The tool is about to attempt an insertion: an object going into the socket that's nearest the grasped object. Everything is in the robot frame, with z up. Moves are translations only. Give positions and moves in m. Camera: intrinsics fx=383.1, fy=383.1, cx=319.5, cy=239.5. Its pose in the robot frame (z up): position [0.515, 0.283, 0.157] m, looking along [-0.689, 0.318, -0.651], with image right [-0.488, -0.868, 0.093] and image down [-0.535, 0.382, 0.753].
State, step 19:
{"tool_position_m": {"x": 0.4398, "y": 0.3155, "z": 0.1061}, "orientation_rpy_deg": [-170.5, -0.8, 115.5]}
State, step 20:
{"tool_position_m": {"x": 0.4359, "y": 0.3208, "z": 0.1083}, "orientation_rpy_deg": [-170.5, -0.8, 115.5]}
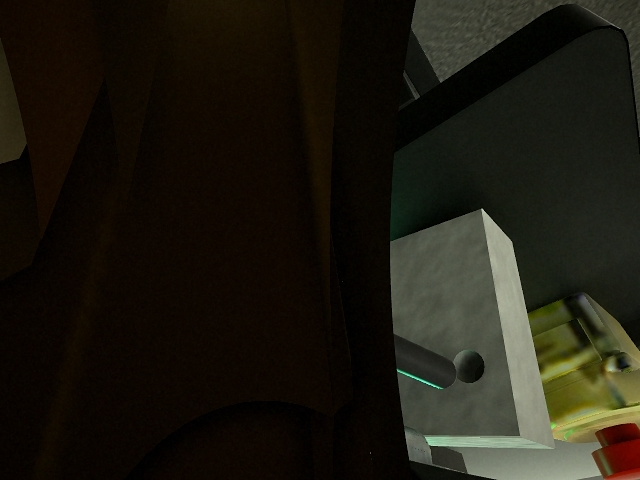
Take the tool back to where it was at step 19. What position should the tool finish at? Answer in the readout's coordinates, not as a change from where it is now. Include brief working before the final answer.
Now at {"x": 0.4359, "y": 0.3208, "z": 0.1083}
Move by {"x": 0.0039, "y": -0.0053, "z": -0.0022}
x: 0.4359 + 0.0039 = 0.4398
y: 0.3208 - 0.0053 = 0.3155
z: 0.1083 - 0.0022 = 0.1061
=> {"x": 0.4398, "y": 0.3155, "z": 0.1061}
